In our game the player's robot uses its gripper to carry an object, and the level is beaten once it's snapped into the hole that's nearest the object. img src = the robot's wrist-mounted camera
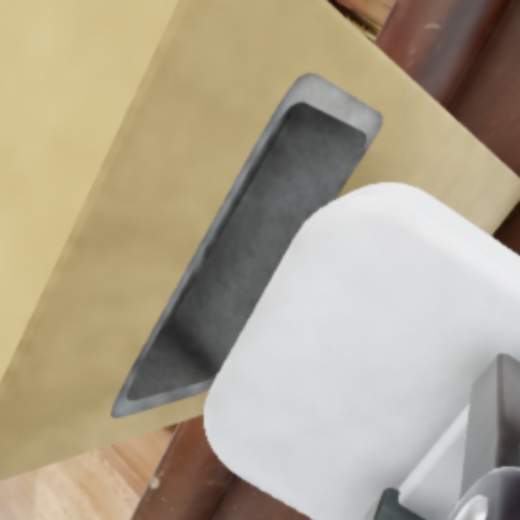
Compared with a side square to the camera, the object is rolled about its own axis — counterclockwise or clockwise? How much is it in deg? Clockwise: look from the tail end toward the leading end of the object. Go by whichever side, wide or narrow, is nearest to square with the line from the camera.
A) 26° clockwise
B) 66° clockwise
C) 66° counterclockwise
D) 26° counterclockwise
D
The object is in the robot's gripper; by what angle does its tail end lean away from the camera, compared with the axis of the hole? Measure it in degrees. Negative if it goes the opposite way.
16
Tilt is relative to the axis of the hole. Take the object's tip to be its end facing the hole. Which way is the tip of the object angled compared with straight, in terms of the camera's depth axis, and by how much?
Toward the camera, 16°
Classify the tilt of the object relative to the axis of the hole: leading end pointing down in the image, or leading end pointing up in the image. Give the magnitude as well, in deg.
down, 11°
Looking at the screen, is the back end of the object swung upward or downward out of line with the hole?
upward
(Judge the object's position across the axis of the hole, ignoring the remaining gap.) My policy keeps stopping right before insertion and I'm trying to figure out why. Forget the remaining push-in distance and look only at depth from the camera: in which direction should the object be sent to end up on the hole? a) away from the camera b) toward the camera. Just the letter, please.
a
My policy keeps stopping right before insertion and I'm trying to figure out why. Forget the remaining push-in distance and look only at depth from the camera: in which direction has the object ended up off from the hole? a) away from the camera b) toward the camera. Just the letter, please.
b
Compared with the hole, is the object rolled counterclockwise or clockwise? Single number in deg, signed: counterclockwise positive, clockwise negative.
2
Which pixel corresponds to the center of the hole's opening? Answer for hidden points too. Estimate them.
[244, 269]
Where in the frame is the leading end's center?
[269, 299]
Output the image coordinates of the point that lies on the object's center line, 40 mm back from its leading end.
[454, 422]
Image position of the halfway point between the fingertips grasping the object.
[478, 469]
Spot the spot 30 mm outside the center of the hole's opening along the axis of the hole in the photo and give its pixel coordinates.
[354, 376]
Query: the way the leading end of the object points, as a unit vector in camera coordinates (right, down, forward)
[-0.83, -0.56, -0.05]
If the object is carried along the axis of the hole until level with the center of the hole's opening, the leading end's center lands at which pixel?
[234, 264]
